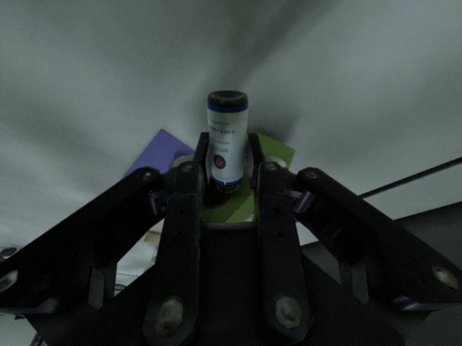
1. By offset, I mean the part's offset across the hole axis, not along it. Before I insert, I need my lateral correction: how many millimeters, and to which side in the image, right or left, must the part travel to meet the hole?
15 mm, left

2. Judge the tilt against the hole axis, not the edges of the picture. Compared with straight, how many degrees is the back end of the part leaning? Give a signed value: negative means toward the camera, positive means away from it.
+9°

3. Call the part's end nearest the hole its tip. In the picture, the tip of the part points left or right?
left

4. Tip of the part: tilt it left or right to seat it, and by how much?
Right by 2°
